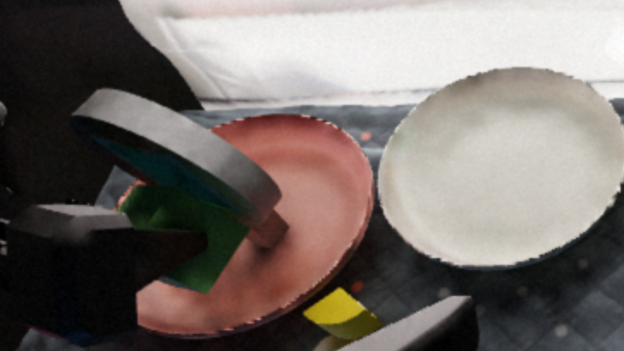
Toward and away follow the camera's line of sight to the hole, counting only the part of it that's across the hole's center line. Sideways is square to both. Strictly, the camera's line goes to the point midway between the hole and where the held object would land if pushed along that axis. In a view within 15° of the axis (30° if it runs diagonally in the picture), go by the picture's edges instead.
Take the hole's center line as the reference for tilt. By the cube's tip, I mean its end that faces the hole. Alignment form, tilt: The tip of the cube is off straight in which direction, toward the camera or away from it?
The tip is off straight by 2° toward the camera.

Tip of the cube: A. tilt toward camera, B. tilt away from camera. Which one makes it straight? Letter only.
B

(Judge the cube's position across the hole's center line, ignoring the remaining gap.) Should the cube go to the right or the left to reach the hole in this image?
The left

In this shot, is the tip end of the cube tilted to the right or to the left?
It's tilted to the left.

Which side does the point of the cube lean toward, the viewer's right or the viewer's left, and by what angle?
The viewer's left, 3°

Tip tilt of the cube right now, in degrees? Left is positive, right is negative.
+3°
